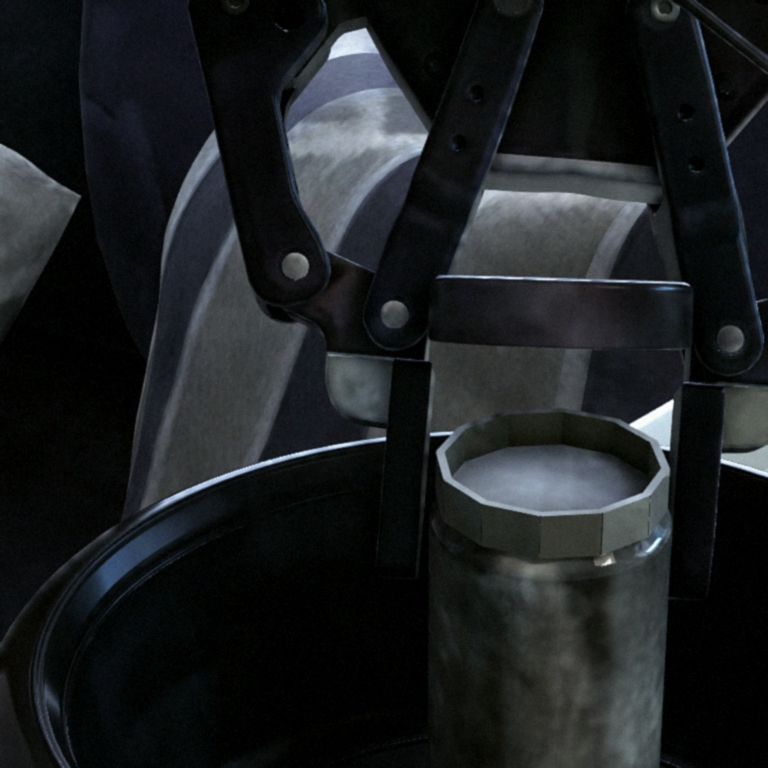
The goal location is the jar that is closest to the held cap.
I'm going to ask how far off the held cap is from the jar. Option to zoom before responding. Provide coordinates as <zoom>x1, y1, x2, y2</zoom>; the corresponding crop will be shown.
<zoom>328, 200, 768, 640</zoom>
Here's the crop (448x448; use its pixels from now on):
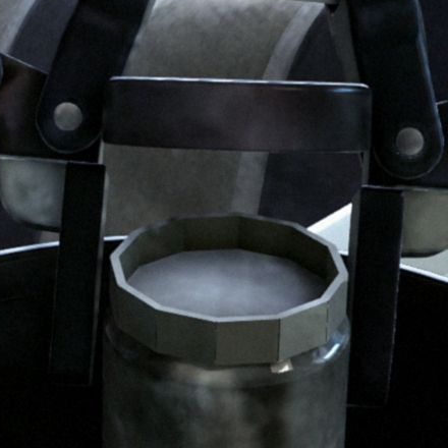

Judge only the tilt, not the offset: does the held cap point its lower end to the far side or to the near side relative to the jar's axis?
Near side

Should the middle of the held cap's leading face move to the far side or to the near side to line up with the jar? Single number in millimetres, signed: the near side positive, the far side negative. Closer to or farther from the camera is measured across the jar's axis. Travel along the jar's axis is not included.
+17.8

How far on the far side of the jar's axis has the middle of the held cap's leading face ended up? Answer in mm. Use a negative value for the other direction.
+17.8
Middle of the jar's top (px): (228, 264)
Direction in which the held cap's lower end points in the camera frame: [-0.03, 1.00, 0.05]
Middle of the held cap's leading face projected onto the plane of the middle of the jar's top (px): (233, 215)
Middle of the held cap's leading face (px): (235, 146)
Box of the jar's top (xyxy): [110, 211, 346, 321]

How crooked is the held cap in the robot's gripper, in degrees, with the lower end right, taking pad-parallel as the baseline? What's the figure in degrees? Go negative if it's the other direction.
+3
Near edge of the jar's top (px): (226, 322)
